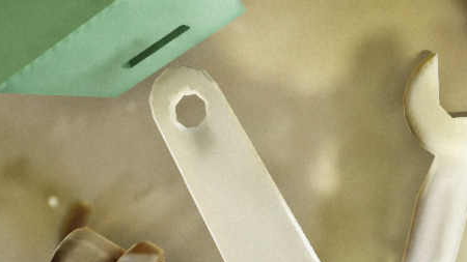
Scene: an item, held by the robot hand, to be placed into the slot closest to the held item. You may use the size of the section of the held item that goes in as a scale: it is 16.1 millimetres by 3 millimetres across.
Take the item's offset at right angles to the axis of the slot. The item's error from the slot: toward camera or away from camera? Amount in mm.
Toward camera, 12 mm.
